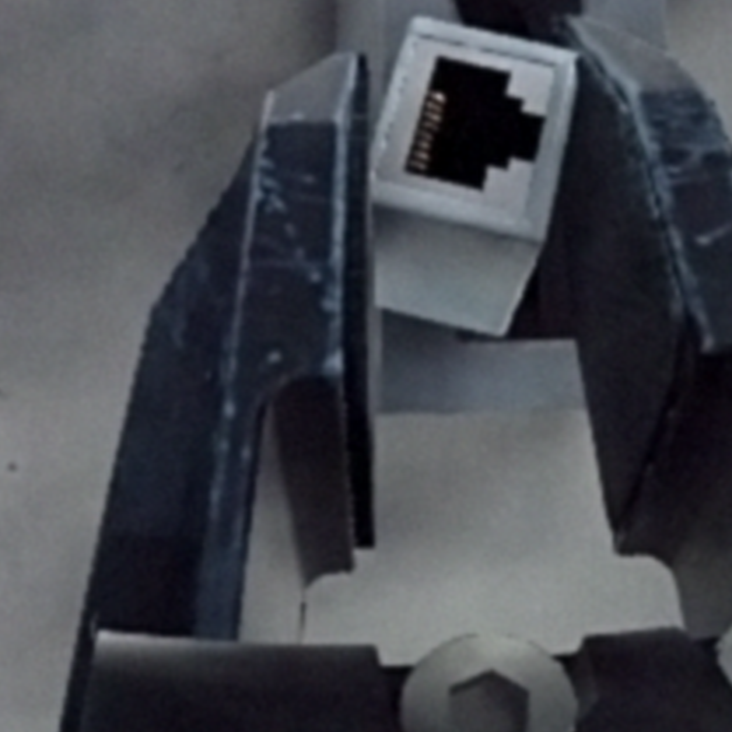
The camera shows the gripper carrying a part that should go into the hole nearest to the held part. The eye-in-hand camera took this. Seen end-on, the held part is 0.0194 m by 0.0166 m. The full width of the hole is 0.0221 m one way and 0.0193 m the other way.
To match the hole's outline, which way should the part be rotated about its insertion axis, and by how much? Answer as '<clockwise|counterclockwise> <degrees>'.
counterclockwise 16.4
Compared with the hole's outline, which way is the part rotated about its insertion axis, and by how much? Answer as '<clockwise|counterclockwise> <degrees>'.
clockwise 16.4
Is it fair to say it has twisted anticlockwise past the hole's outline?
No
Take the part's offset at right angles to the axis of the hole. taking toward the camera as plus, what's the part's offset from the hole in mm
+10.9 mm
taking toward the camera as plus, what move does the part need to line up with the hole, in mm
-10.9 mm
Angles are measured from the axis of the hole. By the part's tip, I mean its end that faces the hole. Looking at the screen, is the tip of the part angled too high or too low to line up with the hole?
Too low
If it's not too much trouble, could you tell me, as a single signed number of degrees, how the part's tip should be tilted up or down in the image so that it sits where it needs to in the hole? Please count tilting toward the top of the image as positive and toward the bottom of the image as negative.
+15.9°
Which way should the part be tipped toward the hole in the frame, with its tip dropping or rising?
rising
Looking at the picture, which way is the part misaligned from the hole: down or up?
Up
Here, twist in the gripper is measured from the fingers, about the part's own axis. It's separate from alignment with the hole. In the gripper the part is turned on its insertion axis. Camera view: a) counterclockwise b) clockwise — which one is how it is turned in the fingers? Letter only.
b
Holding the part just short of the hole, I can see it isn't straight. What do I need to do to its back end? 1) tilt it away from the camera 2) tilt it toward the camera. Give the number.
1
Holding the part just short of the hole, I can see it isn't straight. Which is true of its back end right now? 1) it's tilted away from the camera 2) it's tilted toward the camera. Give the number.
2
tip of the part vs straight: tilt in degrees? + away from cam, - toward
+9.1°
